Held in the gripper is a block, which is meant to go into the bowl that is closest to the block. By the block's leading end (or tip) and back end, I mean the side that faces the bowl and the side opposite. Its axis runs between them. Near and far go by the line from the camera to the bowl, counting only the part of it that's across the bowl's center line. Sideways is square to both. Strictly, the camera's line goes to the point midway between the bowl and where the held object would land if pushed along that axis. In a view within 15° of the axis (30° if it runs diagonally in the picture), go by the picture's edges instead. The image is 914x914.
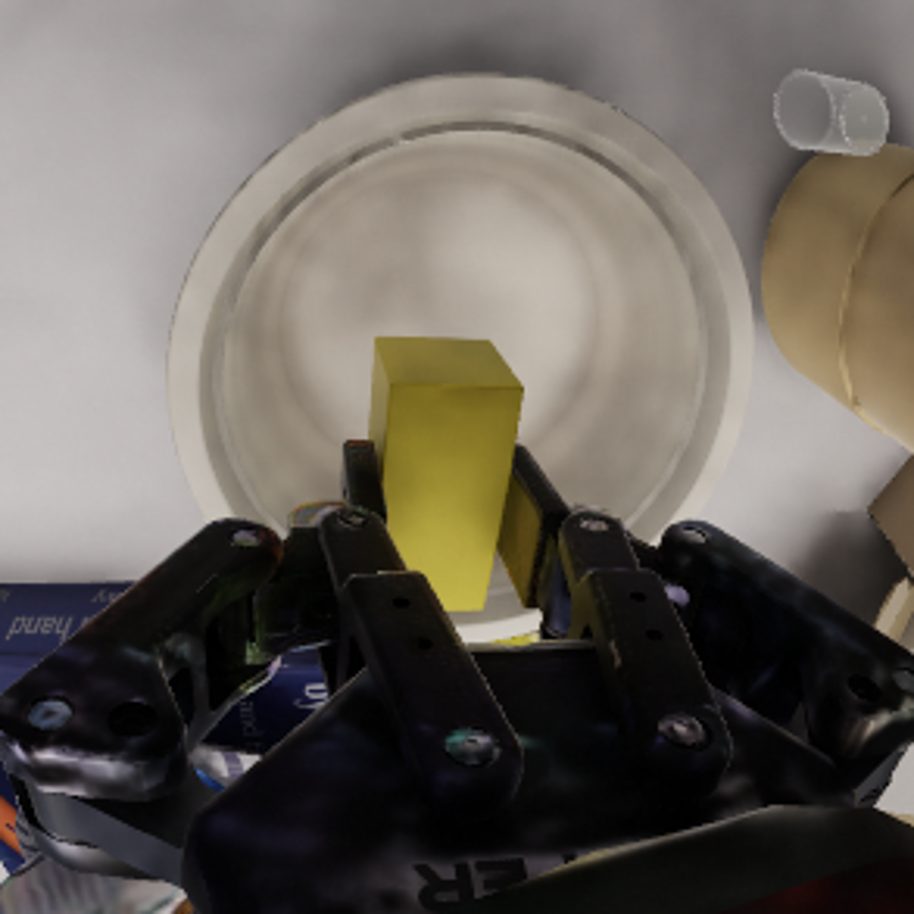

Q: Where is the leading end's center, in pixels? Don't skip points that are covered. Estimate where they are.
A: [422, 446]

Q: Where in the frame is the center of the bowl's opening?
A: [482, 402]

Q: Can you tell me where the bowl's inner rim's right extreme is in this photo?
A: [724, 298]

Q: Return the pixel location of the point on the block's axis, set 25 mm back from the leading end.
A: [439, 499]

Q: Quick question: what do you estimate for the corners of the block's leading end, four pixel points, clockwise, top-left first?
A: [374, 334], [491, 338], [461, 542], [359, 542]

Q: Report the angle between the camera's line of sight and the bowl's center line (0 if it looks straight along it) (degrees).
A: 28°

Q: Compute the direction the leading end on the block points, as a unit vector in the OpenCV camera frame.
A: [0.02, -0.44, 0.90]

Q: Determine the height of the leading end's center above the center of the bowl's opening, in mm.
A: 0.7 mm

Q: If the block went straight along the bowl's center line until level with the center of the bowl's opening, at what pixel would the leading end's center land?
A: [422, 445]

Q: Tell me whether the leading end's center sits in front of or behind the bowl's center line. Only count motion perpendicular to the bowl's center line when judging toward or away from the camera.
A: Behind

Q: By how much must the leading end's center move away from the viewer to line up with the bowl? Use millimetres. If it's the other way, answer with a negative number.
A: -4.5

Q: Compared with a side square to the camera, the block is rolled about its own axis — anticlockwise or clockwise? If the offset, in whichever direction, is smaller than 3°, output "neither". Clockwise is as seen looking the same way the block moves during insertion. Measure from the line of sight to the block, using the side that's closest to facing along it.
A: Clockwise

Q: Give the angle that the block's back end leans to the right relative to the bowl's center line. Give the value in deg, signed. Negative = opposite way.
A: +1

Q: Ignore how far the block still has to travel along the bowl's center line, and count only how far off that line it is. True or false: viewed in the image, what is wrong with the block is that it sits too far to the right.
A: False

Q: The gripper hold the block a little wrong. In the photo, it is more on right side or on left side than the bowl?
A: Left side
